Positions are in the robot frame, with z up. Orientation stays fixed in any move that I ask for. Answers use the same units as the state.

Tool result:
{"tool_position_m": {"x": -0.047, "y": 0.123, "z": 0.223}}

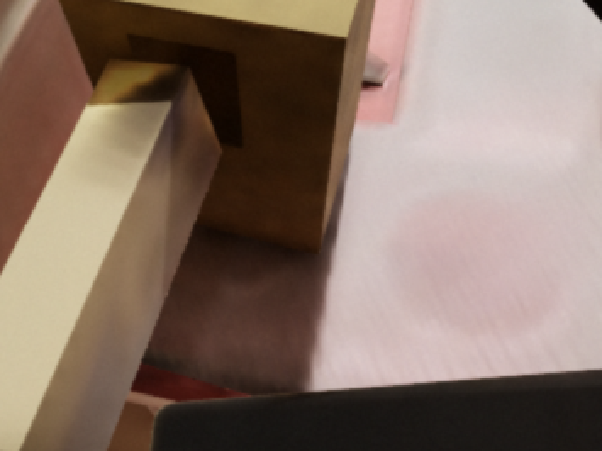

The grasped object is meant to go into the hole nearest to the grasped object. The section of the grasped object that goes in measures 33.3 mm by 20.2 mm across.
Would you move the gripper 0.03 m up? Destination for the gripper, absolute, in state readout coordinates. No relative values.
{"x": -0.047, "y": 0.123, "z": 0.253}
